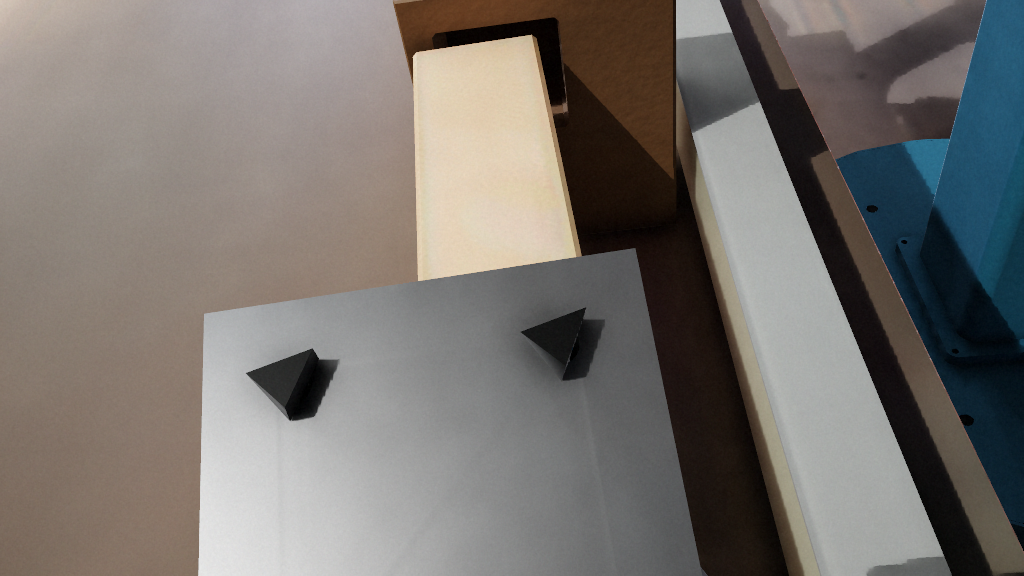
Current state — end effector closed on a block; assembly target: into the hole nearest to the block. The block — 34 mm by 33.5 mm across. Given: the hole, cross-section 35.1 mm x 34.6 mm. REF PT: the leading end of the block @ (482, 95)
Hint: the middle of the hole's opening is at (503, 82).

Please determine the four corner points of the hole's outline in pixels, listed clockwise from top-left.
(430, 33), (558, 16), (569, 126), (453, 141)
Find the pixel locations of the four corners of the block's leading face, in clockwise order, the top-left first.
(411, 51), (535, 32), (546, 135), (434, 151)
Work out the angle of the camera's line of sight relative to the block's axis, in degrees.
34°
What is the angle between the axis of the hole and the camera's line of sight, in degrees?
31°
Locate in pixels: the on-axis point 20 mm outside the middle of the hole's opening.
(505, 122)
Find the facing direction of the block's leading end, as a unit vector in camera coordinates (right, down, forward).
[-0.09, -0.72, 0.69]
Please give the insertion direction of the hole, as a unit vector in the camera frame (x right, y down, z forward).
[-0.03, -0.70, 0.72]
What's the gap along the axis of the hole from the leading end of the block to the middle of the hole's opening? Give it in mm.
3 mm
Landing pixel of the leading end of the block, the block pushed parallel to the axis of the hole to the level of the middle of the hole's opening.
(482, 89)
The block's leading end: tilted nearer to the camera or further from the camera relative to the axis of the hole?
Nearer
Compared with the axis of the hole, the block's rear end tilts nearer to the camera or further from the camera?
Further
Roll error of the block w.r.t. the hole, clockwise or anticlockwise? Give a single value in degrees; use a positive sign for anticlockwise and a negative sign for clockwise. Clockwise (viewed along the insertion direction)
-1
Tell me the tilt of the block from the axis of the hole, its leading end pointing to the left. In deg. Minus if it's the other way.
3
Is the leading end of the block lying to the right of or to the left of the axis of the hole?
Left
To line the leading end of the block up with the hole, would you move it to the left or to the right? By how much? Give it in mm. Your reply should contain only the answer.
Right, 6 mm
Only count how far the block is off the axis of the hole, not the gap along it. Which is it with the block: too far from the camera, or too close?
Too far from the camera, 2 mm.
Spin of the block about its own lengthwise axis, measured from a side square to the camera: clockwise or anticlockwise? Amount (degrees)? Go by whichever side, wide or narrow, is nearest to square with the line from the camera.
Anticlockwise, 2°
